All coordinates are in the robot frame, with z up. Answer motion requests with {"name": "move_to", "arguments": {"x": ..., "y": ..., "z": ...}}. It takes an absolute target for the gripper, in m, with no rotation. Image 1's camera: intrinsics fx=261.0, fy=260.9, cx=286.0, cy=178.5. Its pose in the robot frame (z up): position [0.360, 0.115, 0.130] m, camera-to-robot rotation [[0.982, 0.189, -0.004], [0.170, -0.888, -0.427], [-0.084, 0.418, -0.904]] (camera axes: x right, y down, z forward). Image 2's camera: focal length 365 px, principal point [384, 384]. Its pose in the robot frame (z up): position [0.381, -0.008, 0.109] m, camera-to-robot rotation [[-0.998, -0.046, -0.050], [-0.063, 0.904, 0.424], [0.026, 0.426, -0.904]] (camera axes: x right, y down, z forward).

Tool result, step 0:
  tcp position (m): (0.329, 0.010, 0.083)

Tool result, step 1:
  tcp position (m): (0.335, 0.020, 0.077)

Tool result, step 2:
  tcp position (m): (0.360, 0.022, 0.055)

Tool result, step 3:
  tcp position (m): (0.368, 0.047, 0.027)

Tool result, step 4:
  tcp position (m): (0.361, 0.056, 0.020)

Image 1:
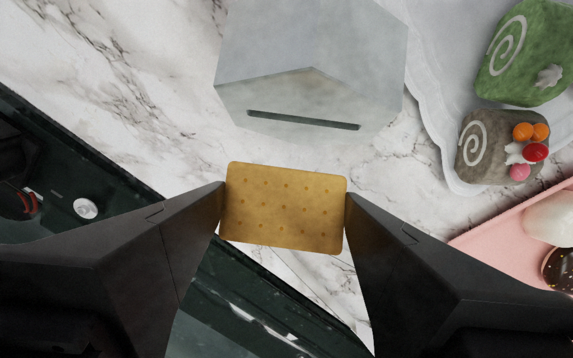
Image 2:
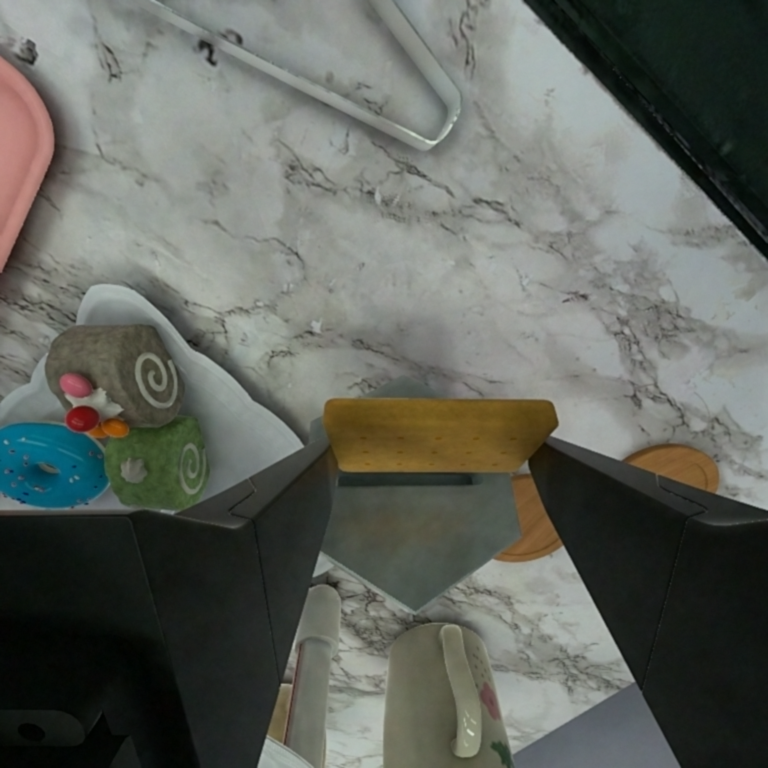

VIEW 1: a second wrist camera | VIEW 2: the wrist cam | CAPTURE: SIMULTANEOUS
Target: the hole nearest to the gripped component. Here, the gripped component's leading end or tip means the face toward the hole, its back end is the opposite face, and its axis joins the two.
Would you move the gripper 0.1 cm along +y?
{"name": "move_to", "arguments": {"x": 0.361, "y": 0.057, "z": 0.020}}
